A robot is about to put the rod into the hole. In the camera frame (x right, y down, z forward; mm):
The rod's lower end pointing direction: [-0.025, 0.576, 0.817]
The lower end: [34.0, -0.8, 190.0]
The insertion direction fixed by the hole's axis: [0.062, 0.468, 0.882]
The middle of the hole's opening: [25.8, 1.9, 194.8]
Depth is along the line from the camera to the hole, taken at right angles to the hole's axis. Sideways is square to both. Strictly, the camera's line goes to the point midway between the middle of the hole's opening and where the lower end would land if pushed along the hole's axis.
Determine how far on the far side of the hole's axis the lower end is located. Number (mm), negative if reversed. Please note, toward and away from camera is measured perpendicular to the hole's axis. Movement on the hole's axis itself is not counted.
+2.0
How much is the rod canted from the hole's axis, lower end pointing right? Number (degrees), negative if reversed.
-3.4
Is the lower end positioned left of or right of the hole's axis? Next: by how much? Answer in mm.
Right, 8.3 mm
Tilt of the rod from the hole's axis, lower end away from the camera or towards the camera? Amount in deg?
Towards, 8.1°
